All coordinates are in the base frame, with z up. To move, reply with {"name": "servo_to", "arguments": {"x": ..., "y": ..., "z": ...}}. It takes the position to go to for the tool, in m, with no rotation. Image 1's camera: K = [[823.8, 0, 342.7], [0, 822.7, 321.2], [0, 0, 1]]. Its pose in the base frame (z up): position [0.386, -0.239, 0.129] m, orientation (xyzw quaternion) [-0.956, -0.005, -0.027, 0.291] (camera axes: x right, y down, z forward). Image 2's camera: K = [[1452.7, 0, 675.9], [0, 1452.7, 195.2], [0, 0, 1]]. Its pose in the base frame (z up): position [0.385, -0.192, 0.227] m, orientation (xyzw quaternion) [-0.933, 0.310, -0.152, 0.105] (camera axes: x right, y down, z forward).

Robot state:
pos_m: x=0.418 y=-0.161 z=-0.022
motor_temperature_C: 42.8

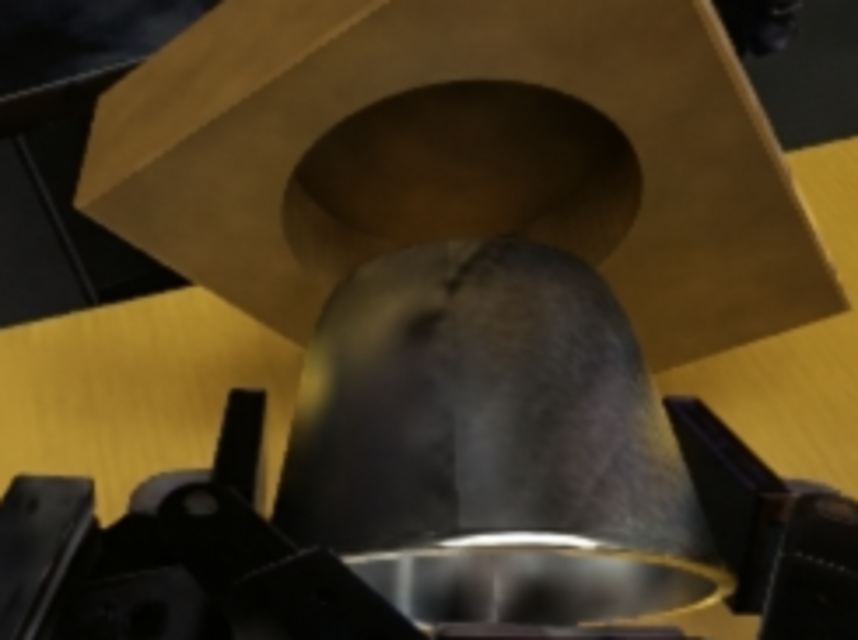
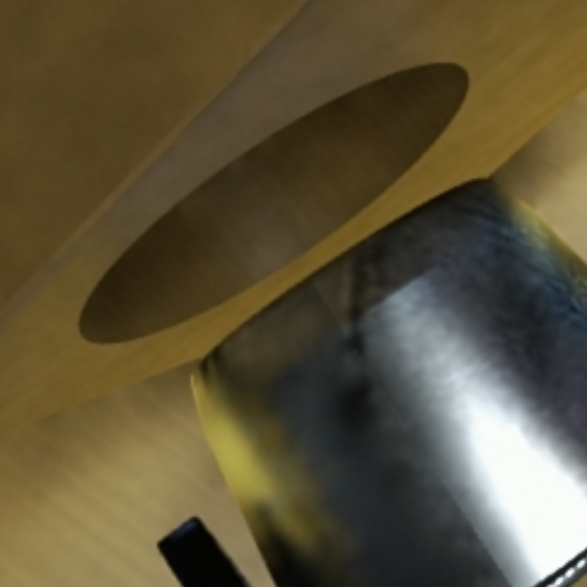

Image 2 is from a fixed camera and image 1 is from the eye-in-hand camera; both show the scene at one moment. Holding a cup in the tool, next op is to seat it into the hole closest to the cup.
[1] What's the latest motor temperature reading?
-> 42.8 C
